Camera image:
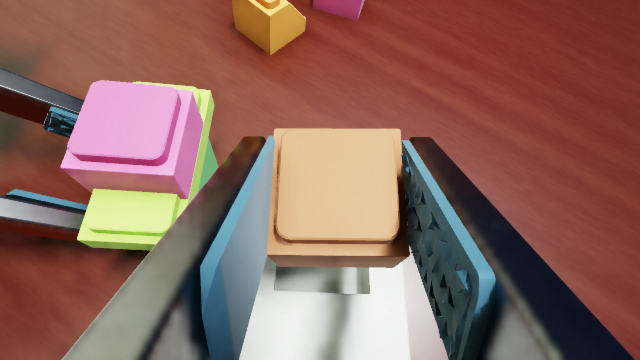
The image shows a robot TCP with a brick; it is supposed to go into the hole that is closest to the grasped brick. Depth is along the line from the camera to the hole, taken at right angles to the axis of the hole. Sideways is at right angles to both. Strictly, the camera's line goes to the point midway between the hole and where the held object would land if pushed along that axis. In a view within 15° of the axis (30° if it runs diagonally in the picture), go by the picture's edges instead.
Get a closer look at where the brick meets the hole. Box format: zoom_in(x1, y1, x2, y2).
zoom_in(160, 120, 400, 360)
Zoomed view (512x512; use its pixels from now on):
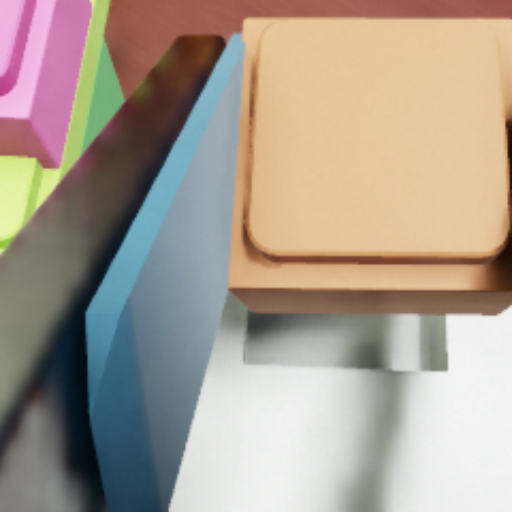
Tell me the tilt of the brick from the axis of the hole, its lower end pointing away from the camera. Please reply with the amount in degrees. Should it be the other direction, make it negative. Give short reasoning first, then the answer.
If it were straight, the brick would be seen about 22° from end-on
It's seen about 16° from end-on
Its back end leans 22 - 16 = 6° toward the camera, so its lower end points away from the camera
=> 6
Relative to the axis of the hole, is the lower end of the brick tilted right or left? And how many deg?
Right, 5°
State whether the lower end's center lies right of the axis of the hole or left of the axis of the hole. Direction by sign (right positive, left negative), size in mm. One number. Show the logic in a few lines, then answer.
Lower end at (374, 193), hole at (348, 266)
Gap along the axis ≈ 36.9 mm
Pushed straight in, it lands at (344, 265)
Its miss has a component of 4.5 px left
Scale that way ≈ 5.63 px/mm
Offset = 4.5 / 5.63 = 0.8 mm
=> -0.8
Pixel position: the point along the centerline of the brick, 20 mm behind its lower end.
(377, 141)
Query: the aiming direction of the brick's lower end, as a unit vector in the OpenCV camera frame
[0.03, 0.36, 0.93]
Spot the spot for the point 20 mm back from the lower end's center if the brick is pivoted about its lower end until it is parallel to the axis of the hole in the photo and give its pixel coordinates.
(401, 129)
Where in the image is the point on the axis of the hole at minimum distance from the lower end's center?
(380, 194)
